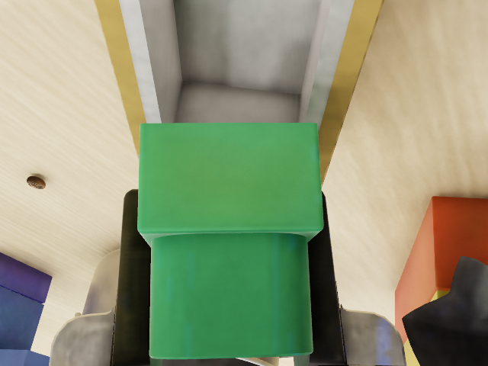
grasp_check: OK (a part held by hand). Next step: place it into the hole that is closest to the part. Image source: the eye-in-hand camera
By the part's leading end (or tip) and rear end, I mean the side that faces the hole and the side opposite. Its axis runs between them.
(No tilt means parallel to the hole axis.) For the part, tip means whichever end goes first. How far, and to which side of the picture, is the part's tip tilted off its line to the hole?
9° to the left
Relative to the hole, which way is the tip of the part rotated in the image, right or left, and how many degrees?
Left, 9 degrees
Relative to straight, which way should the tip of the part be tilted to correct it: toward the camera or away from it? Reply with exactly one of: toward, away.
away
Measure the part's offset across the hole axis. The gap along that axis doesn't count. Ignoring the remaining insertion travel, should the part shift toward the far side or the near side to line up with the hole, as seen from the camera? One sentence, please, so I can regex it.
It should shift toward the near side.
